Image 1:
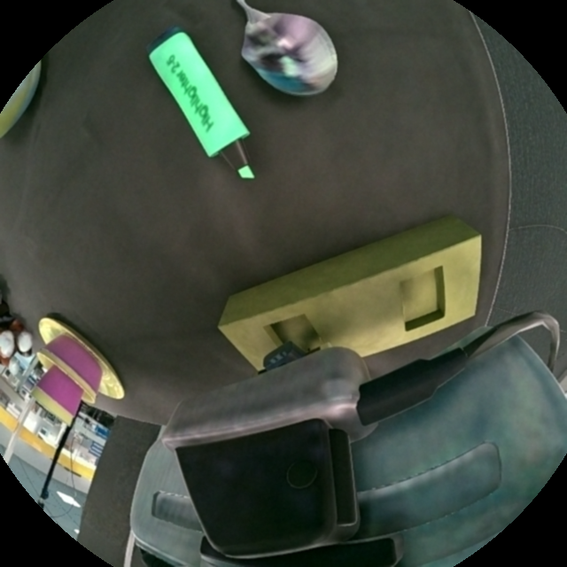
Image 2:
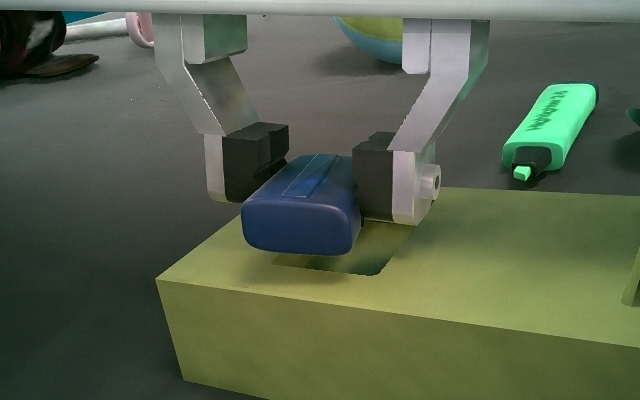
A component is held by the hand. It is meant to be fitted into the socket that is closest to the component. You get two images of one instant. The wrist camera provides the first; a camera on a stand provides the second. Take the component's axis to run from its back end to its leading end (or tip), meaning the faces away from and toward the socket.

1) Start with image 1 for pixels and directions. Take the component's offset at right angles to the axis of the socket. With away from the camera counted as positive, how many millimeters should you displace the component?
-12.3 mm

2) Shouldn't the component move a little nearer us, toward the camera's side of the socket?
Yes

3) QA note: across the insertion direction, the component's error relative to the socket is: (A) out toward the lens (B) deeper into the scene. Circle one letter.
B

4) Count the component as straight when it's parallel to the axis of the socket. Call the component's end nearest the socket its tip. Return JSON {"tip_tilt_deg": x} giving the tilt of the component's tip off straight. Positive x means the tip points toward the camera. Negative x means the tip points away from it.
{"tip_tilt_deg": -8}

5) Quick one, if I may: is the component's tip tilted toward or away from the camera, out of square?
Away

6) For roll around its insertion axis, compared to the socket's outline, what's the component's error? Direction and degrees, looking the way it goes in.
Counterclockwise 15°

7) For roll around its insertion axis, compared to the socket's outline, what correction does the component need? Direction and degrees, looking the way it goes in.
Clockwise 15°

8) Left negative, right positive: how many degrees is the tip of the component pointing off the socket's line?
-3°

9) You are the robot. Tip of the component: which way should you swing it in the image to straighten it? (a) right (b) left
a

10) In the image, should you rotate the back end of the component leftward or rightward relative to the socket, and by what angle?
Leftward, 3°
